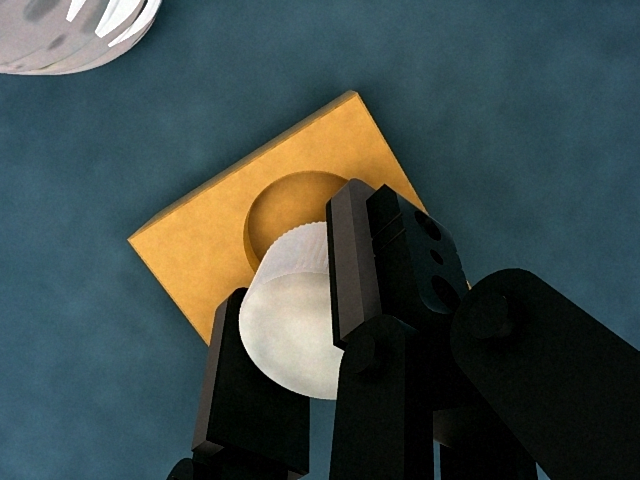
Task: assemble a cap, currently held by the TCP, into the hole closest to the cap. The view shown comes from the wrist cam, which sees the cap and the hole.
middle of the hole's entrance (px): (312,238)
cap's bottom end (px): (334,287)
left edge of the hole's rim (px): (243,241)
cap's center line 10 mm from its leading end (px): (325,316)
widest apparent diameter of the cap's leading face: 152 px
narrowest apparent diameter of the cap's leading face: 122 px
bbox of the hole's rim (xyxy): [243, 170, 381, 302]
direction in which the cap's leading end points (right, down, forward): [0.19, -0.50, 0.84]
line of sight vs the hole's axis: 17 degrees
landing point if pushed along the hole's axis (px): (330,245)
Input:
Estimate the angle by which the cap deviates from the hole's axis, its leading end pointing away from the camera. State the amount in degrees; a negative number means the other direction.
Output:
-14
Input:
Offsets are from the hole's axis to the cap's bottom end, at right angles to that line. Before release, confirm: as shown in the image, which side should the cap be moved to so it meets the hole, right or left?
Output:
Left
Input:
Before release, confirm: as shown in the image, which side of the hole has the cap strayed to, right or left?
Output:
Right
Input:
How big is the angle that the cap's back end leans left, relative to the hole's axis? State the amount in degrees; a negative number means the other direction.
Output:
12
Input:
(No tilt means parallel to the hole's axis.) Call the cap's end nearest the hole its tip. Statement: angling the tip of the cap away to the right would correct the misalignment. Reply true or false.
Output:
false
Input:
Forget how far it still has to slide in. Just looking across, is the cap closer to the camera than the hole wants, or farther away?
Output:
farther away
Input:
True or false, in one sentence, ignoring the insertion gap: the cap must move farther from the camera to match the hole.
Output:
False, it must not move farther from the camera.
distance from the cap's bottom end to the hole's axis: 5.2 mm
